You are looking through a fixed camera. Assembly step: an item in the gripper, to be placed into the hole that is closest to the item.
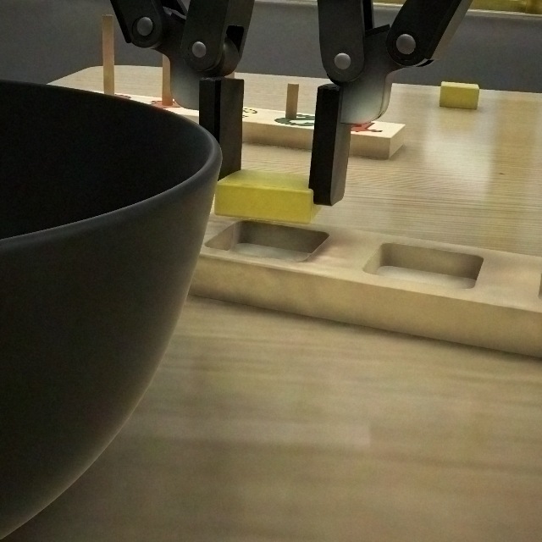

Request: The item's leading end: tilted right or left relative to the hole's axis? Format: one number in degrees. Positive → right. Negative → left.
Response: 0

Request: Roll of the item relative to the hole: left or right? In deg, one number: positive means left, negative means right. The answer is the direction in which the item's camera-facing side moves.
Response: -7

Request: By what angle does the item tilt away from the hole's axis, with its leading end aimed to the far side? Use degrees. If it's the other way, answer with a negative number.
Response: -4

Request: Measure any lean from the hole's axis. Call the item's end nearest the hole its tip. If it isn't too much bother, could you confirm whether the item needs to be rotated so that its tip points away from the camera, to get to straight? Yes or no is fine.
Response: Yes

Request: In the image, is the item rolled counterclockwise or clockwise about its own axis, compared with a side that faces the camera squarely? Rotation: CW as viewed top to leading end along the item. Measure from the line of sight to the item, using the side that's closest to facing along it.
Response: clockwise

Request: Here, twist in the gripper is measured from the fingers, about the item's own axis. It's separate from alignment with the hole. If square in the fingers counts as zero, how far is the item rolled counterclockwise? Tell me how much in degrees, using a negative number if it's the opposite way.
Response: 7
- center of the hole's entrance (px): [268, 239]
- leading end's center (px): [270, 211]
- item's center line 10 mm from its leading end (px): [272, 181]
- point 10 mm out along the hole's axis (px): [270, 209]
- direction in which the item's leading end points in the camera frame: [-0.06, 0.96, 0.26]
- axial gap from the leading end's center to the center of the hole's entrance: 0.0094 m
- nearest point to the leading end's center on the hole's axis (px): [270, 211]
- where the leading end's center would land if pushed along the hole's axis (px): [268, 239]
